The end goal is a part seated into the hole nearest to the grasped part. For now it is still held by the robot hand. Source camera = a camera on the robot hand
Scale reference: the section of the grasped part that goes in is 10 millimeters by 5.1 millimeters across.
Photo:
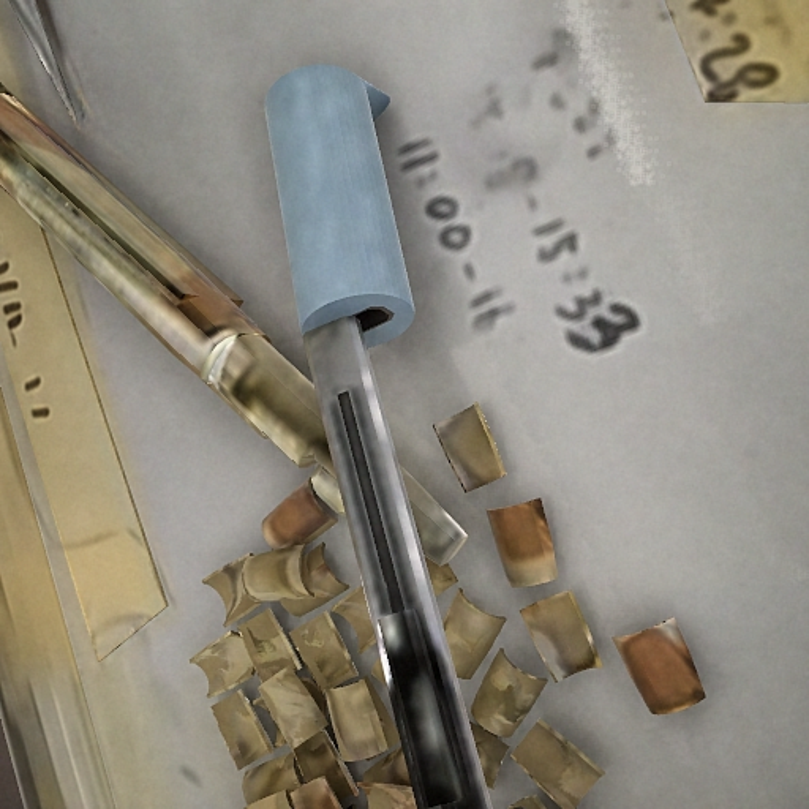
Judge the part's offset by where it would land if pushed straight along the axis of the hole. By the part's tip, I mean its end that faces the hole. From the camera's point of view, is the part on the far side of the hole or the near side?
The near side

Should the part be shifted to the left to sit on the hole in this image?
No

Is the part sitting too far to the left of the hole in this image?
Yes

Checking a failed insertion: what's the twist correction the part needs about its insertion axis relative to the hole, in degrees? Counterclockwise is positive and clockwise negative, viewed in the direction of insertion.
11°

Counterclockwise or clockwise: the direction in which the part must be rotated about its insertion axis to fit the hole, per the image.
counterclockwise

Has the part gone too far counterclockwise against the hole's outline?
No

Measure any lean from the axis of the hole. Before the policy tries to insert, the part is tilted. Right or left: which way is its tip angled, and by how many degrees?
Left, 4 degrees

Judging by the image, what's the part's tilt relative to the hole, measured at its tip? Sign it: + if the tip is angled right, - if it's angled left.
-4°

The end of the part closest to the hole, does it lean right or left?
It leans left.
